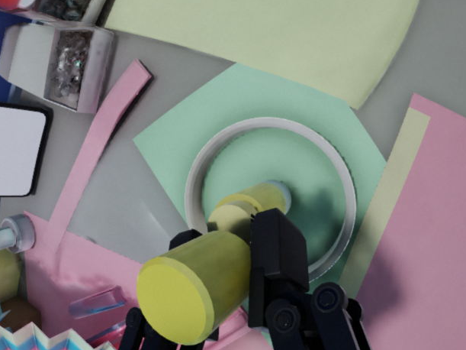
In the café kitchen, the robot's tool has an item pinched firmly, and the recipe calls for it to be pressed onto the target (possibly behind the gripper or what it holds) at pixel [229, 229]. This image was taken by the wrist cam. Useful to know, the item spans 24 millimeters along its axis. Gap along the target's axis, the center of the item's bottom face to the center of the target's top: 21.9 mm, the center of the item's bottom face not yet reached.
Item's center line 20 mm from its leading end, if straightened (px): (191, 299)
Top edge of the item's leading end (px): (222, 230)
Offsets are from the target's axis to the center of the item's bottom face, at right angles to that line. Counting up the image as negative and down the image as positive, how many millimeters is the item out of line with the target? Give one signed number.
+5.0 mm
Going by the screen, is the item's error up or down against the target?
The error is down on the screen.
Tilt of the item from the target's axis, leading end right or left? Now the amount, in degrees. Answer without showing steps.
Right, 9°
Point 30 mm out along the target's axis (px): (189, 257)
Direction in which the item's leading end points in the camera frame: [0.45, -0.20, 0.87]
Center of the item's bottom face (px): (223, 268)
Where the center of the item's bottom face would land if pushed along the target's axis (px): (246, 245)
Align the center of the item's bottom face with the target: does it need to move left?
Yes
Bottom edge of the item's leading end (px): (224, 302)
